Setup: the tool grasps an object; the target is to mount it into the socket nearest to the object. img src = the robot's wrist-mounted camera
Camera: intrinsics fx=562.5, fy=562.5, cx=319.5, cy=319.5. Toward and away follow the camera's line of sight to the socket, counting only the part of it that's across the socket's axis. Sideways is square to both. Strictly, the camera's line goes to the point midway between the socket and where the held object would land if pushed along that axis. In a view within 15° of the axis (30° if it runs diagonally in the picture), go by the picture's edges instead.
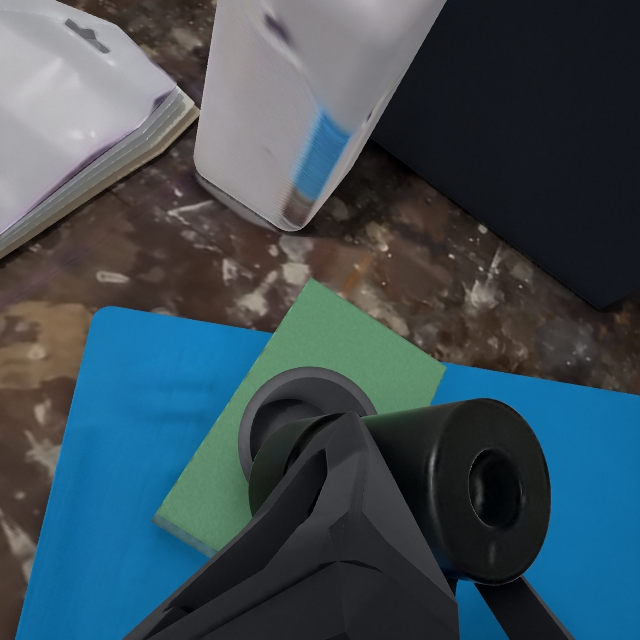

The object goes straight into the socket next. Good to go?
Not yet. Swing the object's rear end 12 deg up in the image and 11 deg toward the camera, pivoting on its leading end. Shift the object 12 mm up in the image and 11 mm away from the camera. Then guide it straight in.
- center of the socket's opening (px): x=313, y=440
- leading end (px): x=306, y=486
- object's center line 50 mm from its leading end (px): x=406, y=488
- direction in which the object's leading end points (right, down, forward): [-0.54, 0.23, 0.81]
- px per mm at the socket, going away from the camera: 2.7
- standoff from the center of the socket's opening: 6 mm
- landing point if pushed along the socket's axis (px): x=301, y=488
